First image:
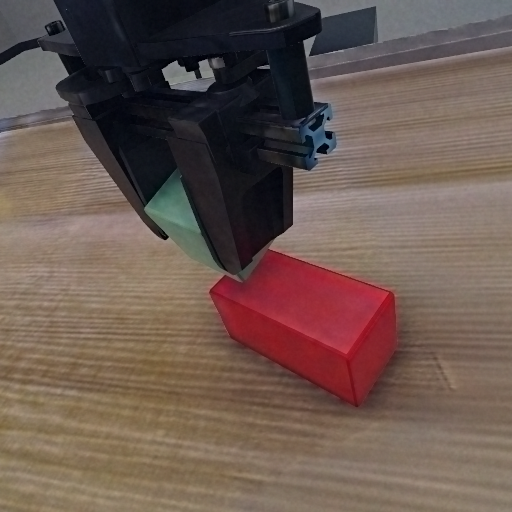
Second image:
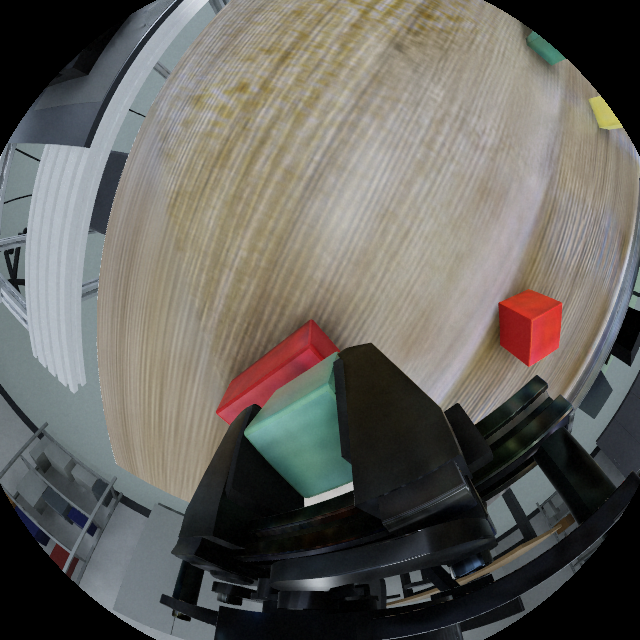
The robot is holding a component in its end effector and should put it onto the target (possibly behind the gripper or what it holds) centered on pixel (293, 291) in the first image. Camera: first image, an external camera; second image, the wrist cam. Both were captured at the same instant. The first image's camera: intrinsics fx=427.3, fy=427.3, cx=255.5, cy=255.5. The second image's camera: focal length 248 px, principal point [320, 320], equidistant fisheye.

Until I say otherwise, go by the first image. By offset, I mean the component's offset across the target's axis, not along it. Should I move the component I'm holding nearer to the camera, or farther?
I should move it nearer.
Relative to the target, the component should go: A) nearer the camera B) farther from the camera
A
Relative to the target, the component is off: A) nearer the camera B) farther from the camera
B
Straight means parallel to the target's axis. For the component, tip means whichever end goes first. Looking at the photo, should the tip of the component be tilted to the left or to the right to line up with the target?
To the left.
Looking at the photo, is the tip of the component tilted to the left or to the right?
To the right.
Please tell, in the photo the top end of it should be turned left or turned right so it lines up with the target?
right
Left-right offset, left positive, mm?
12.8 mm
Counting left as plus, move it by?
-12.8 mm
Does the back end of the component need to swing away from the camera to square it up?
Yes
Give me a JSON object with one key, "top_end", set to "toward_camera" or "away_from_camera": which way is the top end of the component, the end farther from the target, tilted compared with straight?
{"top_end": "toward_camera"}
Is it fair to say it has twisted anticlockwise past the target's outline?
No
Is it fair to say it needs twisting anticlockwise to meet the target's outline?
Yes
